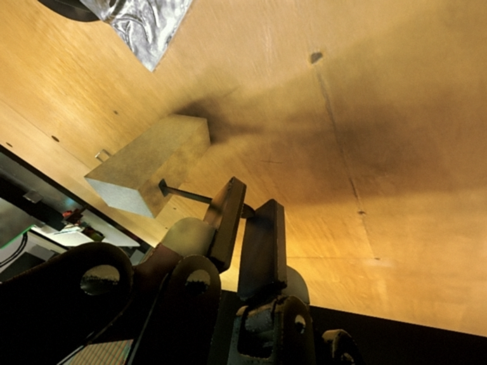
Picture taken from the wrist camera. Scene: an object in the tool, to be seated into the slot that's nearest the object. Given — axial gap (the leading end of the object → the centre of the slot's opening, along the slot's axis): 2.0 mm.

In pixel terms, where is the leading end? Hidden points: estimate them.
(164, 188)

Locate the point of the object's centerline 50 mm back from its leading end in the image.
(245, 211)

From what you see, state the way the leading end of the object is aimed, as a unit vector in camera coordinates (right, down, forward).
[-0.93, -0.22, 0.28]

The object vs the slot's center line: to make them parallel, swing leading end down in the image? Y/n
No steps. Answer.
Yes

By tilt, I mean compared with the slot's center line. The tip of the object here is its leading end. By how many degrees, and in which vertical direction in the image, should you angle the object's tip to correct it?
2° down

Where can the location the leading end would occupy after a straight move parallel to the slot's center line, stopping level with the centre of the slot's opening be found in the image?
(161, 188)

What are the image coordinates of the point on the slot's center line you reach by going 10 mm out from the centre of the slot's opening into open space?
(179, 191)

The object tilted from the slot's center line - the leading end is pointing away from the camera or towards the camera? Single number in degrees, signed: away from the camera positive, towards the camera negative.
4

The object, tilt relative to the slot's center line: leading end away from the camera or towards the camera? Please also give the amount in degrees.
Away, 4°

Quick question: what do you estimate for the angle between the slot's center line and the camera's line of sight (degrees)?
55°

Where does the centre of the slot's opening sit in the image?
(164, 188)

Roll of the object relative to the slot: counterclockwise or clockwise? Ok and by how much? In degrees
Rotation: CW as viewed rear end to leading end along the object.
Unclear from this view: probably between 10° counterclockwise and 38° counterclockwise. A closer look or another angle would help.

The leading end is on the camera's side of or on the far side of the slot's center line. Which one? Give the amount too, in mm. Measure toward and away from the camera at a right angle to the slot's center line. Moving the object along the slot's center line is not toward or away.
Camera's side, 2.4 mm

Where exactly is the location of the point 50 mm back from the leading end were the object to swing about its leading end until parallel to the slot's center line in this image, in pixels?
(248, 208)
